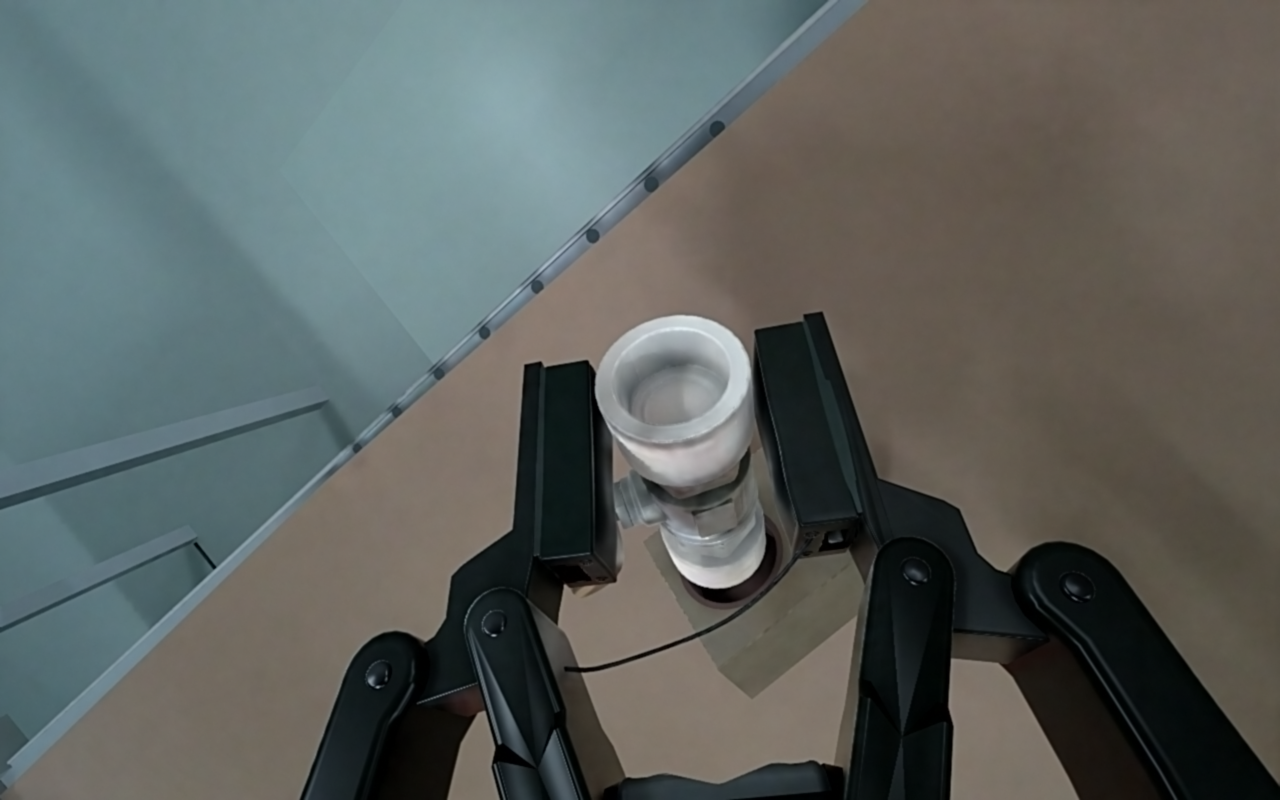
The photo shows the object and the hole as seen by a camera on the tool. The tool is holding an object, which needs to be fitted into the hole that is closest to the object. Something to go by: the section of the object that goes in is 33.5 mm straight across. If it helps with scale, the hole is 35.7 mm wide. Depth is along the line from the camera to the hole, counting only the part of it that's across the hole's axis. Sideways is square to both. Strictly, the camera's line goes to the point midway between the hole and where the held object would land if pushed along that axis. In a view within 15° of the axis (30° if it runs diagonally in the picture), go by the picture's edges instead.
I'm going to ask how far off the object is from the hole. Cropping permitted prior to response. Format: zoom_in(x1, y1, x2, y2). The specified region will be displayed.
zoom_in(410, 280, 930, 800)
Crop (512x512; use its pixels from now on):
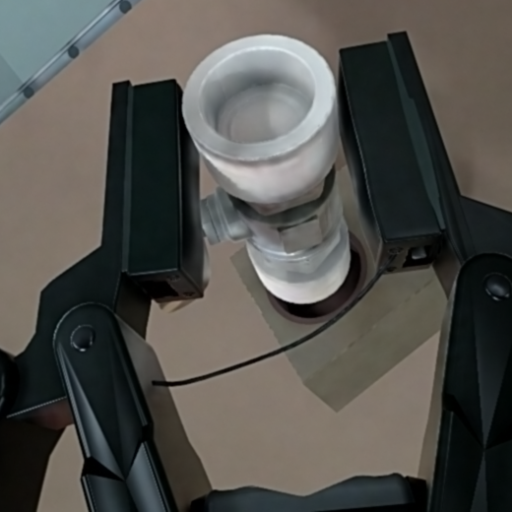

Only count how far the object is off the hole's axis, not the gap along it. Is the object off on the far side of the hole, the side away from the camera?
No

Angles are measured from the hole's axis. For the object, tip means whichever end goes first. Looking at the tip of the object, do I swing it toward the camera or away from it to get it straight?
Toward

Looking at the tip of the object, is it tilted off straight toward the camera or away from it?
Away
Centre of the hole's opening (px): (314, 271)
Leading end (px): (302, 256)
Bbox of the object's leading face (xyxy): [255, 213, 350, 303]
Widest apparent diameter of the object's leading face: 95 px
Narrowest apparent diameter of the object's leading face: 91 px
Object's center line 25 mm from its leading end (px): (294, 228)
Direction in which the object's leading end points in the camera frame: [0.20, 0.55, 0.81]
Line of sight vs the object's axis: 21°
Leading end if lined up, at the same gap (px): (301, 255)
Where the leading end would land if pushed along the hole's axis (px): (315, 272)
